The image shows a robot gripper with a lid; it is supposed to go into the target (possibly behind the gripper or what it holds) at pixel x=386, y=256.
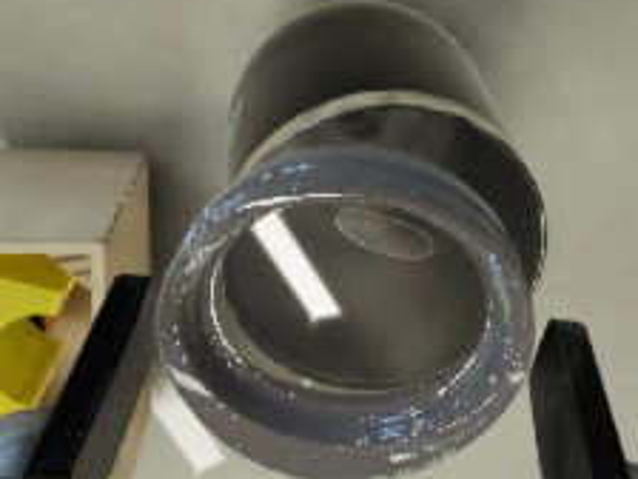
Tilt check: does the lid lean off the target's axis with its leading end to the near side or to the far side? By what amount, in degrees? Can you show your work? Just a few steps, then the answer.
Leading end at (348,283)
10 mm back along its center line: (346,319)
If it were straight, that would be at (352,314)
The difference has a component of 3.8 px to the far side
At about 3.98 px/mm, that's 3.8 / 3.98 = 1.0 mm
Its rear end leans asin(1.0 / 10) = 6° that way, so its leading end points to the near side
Final answer: 6° to the near side

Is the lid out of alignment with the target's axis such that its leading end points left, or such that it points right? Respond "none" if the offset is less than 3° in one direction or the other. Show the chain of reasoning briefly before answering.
Leading end at (348,283)
10 mm back along its center line: (346,319)
If it were straight, that would be at (352,314)
The difference has a component of 6.5 px left
At about 4.8 px/mm, that's 6.5 / 4.8 = 1.4 mm
Its rear end leans asin(1.4 / 10) = 8° that way, so its leading end points right
Final answer: Right
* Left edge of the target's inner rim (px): (226,285)
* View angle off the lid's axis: 45°
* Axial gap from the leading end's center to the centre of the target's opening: 8.5 mm
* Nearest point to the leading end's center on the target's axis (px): (391,280)
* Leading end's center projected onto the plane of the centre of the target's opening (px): (346,259)
